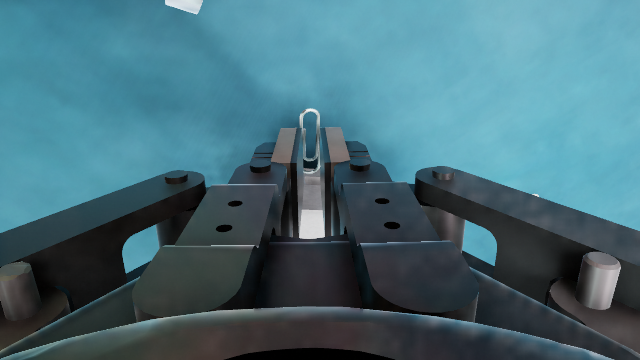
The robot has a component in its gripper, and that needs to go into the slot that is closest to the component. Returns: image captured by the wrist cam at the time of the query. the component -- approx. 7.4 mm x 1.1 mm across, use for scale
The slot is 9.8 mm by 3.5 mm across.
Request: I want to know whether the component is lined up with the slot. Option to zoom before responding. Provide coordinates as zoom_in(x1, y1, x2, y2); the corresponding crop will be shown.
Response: zoom_in(250, 100, 360, 210)
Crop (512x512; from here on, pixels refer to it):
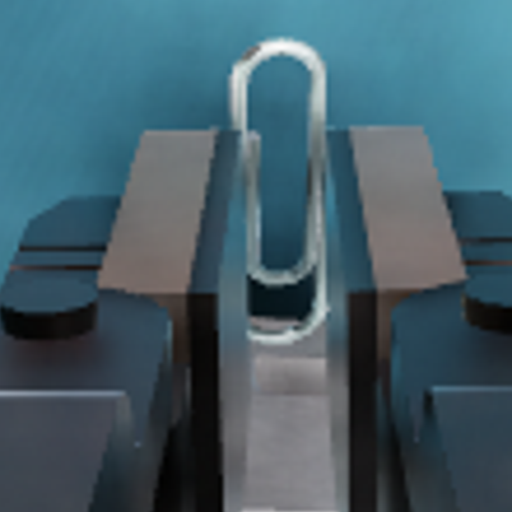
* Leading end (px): [277, 341]
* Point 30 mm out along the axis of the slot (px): [424, 108]
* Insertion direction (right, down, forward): [-0.24, 0.59, 0.77]
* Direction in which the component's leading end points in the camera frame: [-0.04, 0.71, 0.71]
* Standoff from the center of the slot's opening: 3.0 mm
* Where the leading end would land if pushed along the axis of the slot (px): [269, 365]

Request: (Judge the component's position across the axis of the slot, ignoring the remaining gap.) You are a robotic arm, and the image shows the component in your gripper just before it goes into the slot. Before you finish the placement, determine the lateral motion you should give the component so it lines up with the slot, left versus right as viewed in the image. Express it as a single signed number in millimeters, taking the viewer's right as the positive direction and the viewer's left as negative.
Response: +3.7 mm

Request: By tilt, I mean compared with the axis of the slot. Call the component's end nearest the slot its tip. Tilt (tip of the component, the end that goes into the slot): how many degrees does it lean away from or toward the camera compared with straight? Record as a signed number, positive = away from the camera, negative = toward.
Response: -4°

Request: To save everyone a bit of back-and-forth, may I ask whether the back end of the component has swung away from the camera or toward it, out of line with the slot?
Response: Away

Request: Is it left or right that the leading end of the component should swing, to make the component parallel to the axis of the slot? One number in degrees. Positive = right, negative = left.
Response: -13
